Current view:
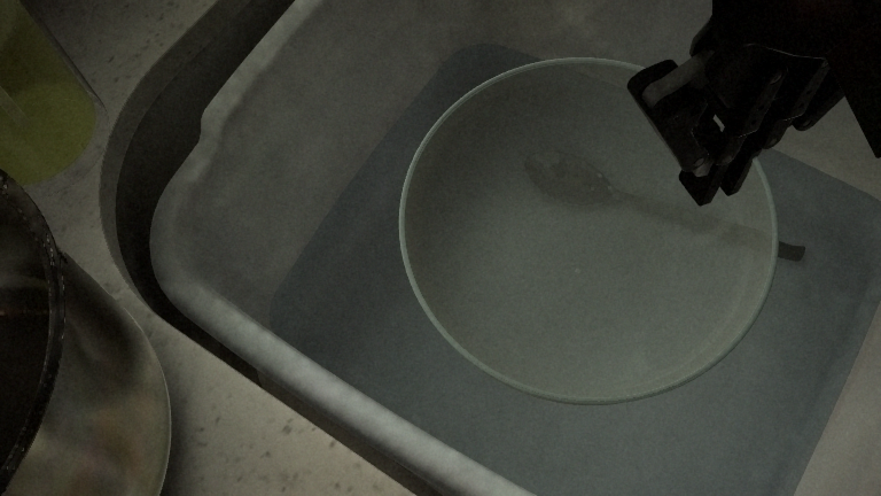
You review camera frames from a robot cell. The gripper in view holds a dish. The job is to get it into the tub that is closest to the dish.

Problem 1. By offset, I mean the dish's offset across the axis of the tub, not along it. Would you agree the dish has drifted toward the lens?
Yes

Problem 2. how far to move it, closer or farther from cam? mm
farther, 13 mm

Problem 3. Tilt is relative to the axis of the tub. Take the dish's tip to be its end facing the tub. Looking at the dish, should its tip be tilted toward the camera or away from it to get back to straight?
toward

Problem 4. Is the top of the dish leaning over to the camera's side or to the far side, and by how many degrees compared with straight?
To the camera's side, 6 degrees.

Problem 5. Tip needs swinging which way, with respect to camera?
Toward the camera.

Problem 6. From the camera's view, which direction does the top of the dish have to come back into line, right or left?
Left

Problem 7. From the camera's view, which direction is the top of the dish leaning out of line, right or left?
Right

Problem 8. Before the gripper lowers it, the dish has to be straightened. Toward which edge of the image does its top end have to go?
Left
